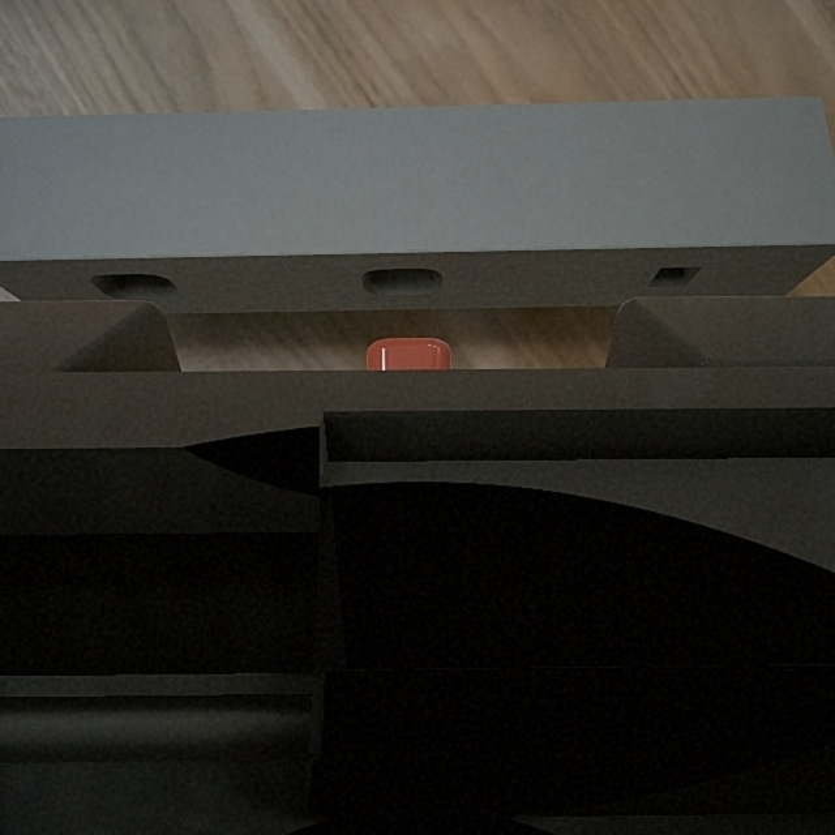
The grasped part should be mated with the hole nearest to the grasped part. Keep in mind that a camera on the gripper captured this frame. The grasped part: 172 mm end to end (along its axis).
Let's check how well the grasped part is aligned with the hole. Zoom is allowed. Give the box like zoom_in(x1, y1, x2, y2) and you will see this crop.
zoom_in(290, 180, 500, 390)
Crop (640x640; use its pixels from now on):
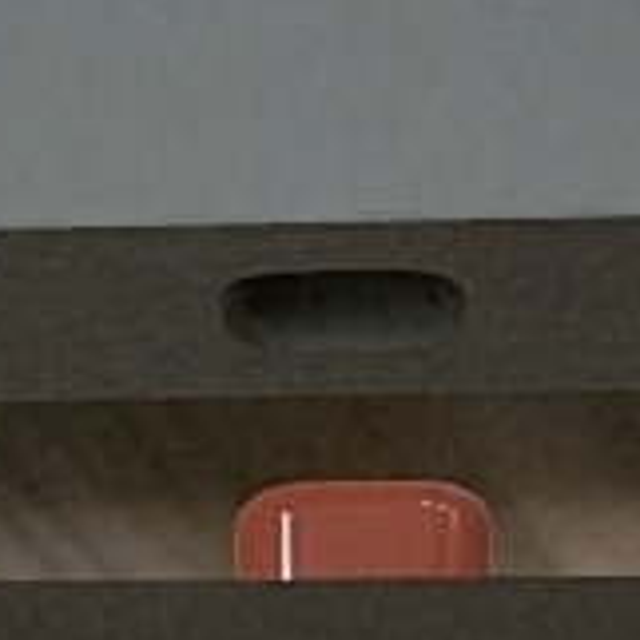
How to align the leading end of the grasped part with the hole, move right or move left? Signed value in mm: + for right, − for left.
-1.7
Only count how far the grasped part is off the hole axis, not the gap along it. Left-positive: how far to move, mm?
1.7 mm
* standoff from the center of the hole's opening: 21.8 mm
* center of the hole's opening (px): (343, 311)
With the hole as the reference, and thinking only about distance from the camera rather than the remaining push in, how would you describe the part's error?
Closer to the camera than the target
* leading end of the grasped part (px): (364, 494)
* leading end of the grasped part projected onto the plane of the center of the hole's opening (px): (363, 247)
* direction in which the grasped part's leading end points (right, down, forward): [-0.01, -0.96, 0.26]
